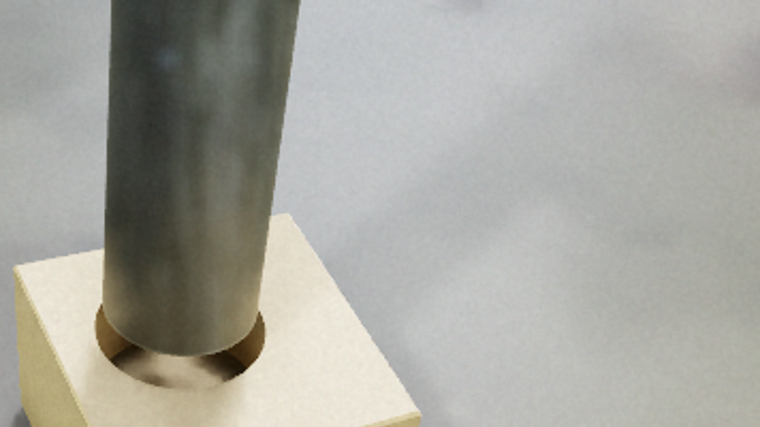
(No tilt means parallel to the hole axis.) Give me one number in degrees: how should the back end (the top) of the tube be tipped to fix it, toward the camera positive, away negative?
+2°

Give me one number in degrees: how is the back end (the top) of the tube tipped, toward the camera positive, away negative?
-2°

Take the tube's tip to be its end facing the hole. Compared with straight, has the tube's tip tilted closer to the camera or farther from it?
Closer to the camera.
